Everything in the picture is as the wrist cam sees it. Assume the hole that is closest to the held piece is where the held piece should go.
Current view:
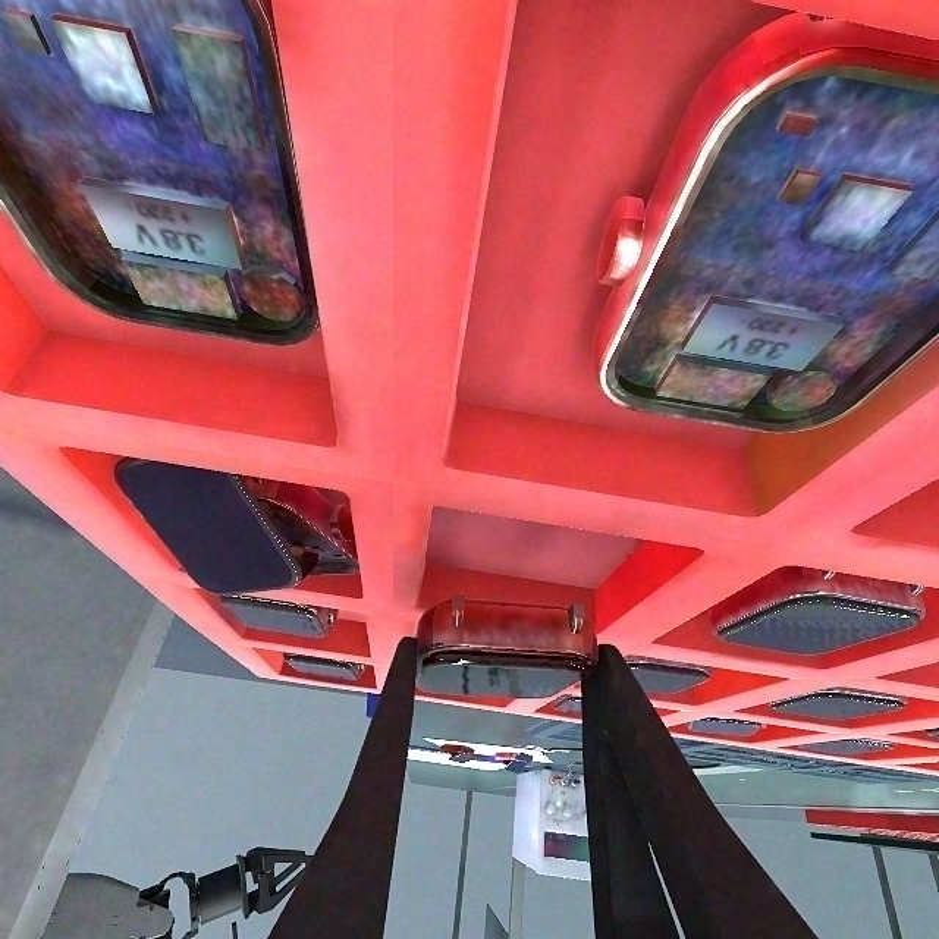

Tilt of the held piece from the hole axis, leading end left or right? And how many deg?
Left, 5°

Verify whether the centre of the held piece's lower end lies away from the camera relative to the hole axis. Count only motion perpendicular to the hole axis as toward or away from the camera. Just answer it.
No

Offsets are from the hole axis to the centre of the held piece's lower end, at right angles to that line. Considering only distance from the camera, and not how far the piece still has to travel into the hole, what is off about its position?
It is too close to the camera

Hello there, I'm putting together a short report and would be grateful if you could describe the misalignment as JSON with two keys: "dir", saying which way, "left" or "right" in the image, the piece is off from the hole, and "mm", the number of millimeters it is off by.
{"dir": "left", "mm": 8}

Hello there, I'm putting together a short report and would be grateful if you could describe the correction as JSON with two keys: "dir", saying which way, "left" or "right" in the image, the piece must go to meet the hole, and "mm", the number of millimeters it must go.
{"dir": "right", "mm": 8}

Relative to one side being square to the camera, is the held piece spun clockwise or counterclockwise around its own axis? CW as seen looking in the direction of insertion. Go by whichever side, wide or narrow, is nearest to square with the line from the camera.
Clockwise

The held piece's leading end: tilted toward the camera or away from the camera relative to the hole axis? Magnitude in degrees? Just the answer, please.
0°
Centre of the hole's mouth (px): (531, 585)
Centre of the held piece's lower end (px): (495, 623)
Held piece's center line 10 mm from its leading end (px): (495, 669)
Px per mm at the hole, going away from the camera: 1.4
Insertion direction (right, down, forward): [0.12, -0.84, 0.53]
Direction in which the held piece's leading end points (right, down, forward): [0.03, -0.84, 0.54]
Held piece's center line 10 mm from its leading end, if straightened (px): (491, 669)
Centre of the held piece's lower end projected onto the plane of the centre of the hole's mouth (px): (500, 575)
